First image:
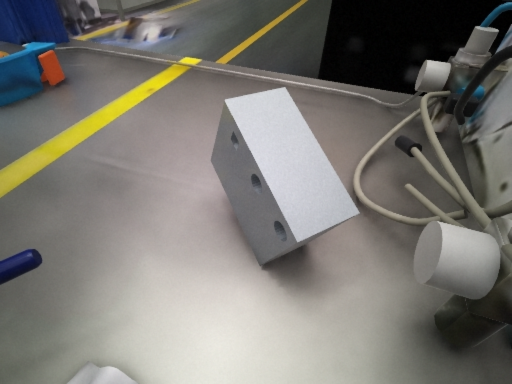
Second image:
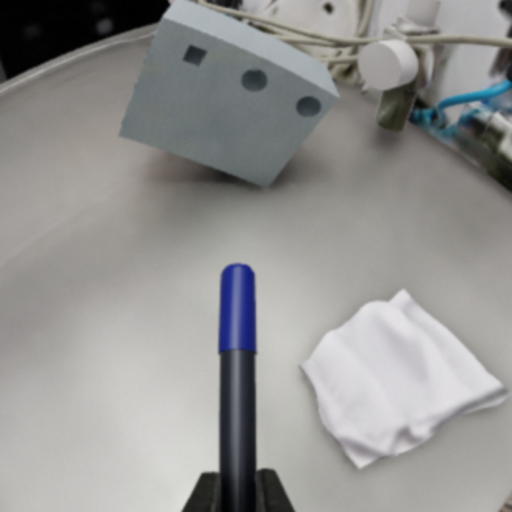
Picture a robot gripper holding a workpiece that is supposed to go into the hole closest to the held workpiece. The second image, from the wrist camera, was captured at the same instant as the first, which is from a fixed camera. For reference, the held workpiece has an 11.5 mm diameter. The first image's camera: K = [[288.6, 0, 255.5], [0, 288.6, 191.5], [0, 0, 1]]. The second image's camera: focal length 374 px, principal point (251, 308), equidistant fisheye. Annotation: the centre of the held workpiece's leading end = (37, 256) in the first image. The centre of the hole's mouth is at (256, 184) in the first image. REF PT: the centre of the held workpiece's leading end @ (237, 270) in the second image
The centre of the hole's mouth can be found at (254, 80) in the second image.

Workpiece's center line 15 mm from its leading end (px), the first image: (6, 270)
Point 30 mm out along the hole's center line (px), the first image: (217, 197)
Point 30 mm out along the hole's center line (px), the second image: (255, 104)
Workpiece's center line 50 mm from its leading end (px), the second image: (237, 428)
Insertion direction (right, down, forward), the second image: [0.00, -0.86, 0.50]
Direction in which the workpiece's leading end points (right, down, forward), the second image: [-0.01, -0.93, 0.37]
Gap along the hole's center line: 133.6 mm
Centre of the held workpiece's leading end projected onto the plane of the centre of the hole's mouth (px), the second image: (242, 85)
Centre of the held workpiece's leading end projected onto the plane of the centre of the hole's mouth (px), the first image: (251, 182)
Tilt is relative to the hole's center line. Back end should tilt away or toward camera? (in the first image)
toward
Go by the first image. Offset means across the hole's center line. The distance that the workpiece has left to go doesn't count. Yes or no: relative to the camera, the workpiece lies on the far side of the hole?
Yes
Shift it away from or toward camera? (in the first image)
Toward
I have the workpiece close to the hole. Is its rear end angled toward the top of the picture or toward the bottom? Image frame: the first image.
Bottom
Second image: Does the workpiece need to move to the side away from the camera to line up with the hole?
No
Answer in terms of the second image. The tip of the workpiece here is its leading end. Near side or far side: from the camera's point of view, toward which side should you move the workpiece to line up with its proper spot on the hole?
Near side
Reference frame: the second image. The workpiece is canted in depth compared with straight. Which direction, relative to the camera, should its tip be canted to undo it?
Away from the camera
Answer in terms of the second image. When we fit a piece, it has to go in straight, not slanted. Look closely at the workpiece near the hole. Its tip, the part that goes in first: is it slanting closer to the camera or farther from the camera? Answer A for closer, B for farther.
A
